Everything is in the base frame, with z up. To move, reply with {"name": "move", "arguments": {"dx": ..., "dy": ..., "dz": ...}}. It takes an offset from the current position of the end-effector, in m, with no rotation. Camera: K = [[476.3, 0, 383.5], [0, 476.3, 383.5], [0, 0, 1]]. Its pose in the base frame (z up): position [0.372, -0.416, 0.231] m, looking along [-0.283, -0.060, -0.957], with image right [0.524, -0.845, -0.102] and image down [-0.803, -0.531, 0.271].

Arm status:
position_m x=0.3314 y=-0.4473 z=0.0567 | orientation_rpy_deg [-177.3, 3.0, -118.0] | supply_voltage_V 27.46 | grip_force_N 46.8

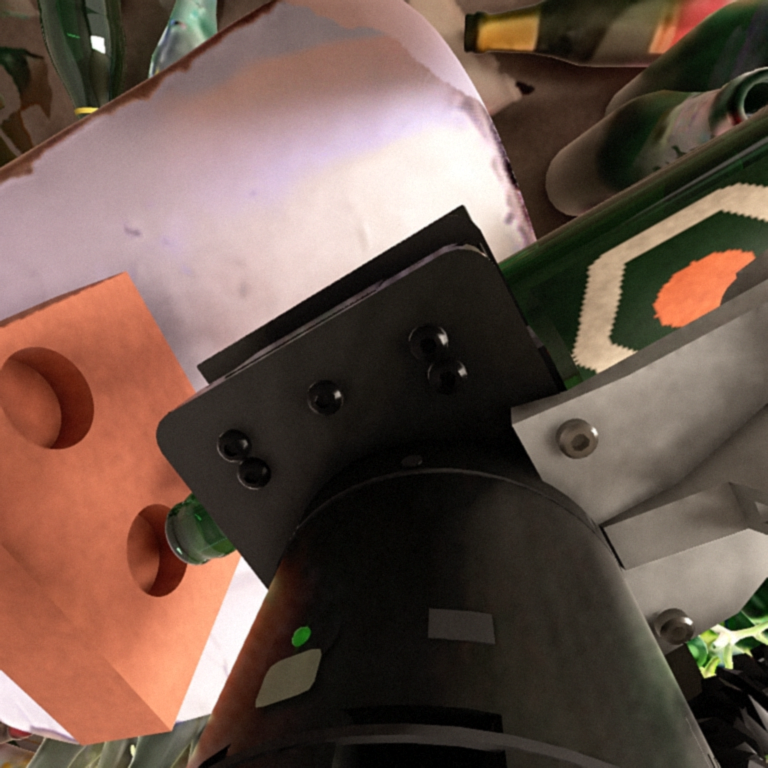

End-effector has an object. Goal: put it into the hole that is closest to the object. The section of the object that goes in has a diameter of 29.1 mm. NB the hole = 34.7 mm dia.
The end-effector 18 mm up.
{"name": "move", "arguments": {"dx": 0.0000, "dy": 0.0000, "dz": 0.0180}}
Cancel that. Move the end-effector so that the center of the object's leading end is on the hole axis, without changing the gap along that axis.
{"name": "move", "arguments": {"dx": 0.0013, "dy": 0.0015, "dz": 0.0098}}
